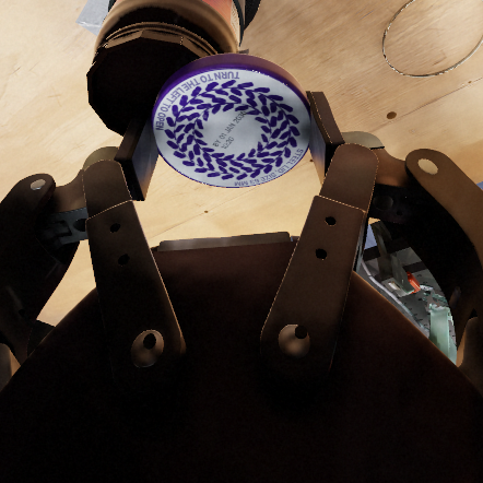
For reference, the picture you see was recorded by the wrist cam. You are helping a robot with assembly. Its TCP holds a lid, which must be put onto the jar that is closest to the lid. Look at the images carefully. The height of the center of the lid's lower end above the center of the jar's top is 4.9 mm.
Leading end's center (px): (232, 119)
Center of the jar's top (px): (156, 99)
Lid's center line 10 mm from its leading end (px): (231, 135)
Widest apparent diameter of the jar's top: 140 px
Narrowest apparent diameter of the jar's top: 106 px
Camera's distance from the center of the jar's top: 15.3 cm
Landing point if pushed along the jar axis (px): (232, 112)
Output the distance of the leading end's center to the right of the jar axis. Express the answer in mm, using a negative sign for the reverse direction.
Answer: +33.0
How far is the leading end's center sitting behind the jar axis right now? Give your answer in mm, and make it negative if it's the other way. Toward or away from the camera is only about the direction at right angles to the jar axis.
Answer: +0.8
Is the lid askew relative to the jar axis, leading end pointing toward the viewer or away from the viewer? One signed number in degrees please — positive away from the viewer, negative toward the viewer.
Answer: +1
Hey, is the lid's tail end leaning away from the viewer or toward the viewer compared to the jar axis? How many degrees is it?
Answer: 1° toward
